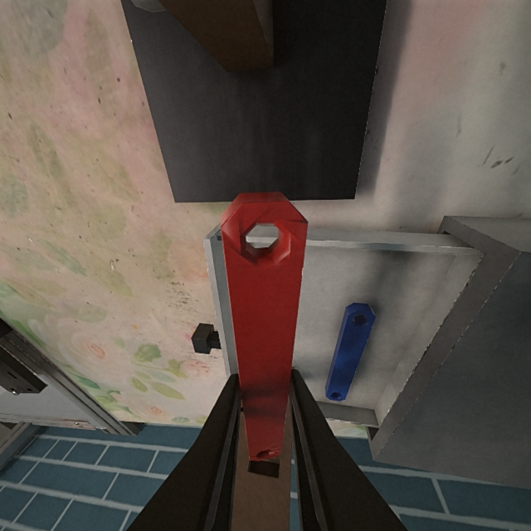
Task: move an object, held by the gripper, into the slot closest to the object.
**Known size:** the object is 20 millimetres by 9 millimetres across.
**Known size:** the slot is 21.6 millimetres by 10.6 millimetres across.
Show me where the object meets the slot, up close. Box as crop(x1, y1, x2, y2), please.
crop(180, 360, 330, 510)
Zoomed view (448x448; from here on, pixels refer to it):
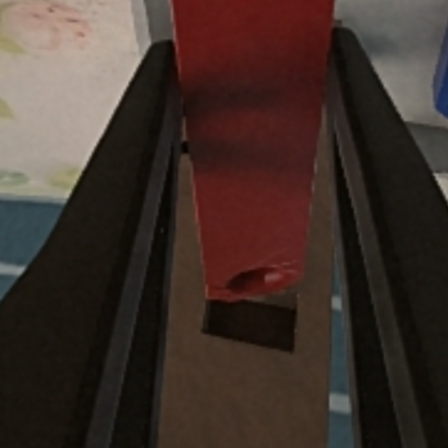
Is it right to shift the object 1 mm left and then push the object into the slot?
No. Turn the object 18° clockwise, as seen from its tail end. Then make that move, and slide it straight in.
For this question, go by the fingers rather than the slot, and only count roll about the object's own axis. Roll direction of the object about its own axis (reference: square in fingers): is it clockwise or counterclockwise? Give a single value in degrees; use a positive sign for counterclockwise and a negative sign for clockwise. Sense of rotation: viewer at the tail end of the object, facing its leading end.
8
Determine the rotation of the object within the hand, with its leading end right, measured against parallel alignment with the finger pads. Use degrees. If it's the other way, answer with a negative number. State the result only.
0
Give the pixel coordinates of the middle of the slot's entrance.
(250, 312)
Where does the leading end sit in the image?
(252, 269)
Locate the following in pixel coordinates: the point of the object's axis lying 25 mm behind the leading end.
(251, 221)
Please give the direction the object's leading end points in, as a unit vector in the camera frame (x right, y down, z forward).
[0.00, 0.85, 0.53]
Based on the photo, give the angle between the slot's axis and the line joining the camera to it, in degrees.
15
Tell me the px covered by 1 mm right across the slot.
4.2
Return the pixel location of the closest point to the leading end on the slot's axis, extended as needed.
(249, 267)
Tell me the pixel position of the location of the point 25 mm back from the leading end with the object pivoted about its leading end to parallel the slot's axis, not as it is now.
(251, 217)
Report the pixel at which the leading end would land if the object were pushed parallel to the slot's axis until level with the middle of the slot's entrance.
(253, 313)
